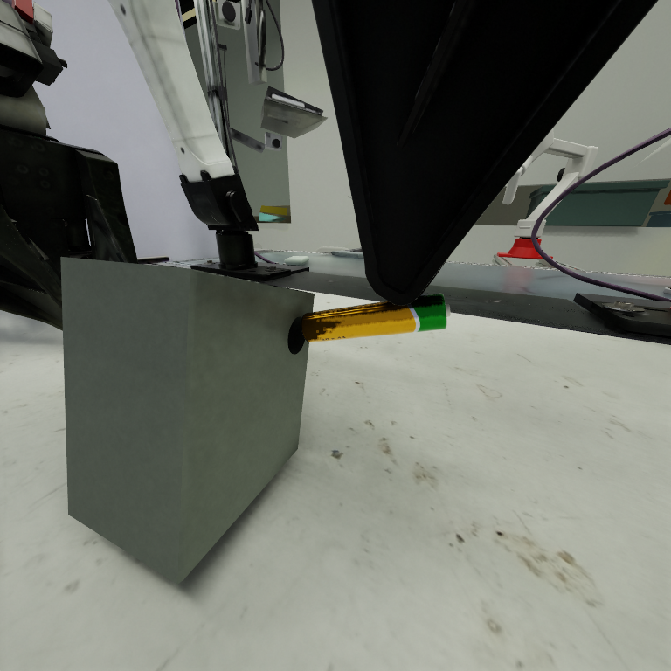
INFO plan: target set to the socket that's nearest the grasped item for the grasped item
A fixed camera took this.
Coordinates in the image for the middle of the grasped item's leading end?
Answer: (307, 328)
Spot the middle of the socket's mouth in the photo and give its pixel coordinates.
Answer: (297, 335)
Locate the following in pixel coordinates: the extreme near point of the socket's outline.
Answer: (288, 334)
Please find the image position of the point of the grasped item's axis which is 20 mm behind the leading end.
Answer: (364, 320)
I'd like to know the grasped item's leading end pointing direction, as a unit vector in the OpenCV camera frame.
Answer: [-0.93, 0.10, 0.36]
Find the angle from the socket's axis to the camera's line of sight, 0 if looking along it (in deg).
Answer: 63.5
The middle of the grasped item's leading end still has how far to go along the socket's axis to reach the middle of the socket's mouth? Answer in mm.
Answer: 2.7 mm
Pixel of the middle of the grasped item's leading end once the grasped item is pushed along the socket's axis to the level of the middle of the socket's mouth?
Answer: (300, 326)
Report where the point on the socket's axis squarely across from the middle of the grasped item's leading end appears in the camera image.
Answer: (304, 336)
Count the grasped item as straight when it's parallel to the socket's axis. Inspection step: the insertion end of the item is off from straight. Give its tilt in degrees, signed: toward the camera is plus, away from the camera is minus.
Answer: -4.2°
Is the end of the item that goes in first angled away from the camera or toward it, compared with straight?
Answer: away
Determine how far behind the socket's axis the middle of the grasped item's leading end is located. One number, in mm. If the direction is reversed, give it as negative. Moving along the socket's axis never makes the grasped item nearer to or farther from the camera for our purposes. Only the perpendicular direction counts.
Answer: 0.9
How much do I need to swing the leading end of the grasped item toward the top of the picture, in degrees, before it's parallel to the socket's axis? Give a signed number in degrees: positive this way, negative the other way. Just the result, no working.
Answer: 14.4
